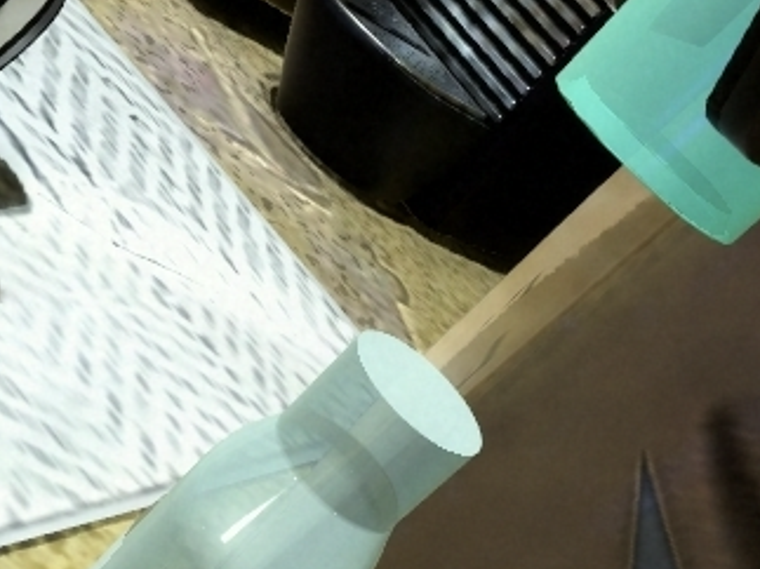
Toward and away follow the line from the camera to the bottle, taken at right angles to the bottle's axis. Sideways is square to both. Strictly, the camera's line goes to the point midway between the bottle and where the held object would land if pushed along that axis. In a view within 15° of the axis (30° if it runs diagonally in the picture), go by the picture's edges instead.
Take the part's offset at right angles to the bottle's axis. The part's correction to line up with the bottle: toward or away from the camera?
Toward
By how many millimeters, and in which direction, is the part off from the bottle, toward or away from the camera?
2 mm away from the camera
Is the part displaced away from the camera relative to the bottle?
Yes
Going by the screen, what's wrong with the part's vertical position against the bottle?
It's high
